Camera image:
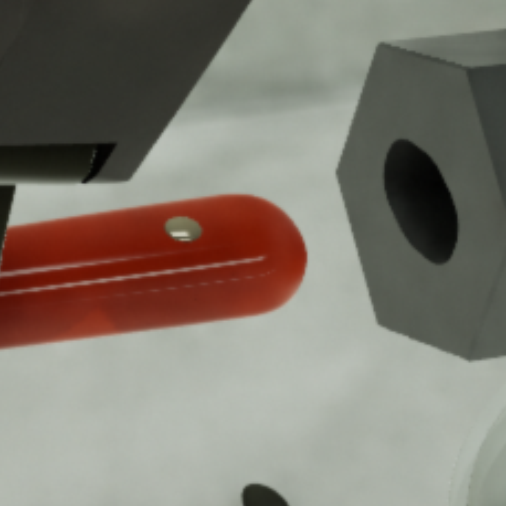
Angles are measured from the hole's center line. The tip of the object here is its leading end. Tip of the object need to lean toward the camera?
No
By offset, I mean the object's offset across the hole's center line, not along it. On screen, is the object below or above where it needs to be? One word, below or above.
below
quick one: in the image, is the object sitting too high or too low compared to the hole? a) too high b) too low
b
